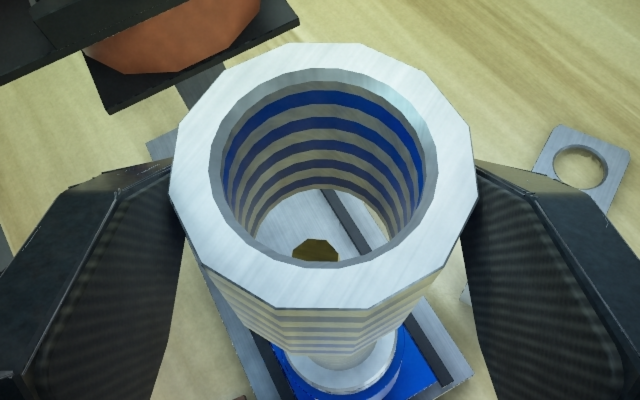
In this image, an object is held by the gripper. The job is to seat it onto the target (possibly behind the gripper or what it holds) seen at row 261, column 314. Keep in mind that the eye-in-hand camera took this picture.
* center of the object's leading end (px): x=322, y=252
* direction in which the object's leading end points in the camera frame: [0.00, 0.42, 0.91]
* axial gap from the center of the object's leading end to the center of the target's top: 4.5 mm
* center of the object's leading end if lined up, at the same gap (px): x=311, y=254
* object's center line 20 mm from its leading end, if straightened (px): x=311, y=217
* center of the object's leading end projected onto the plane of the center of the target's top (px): x=324, y=259
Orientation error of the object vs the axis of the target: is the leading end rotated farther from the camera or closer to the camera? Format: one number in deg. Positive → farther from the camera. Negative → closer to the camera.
3
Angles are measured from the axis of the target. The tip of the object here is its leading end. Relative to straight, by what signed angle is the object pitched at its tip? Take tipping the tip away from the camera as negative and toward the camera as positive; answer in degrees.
-3°
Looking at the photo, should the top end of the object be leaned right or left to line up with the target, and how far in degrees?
Left, 5°
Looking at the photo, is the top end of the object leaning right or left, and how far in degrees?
Right, 5°
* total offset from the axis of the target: 2.5 mm
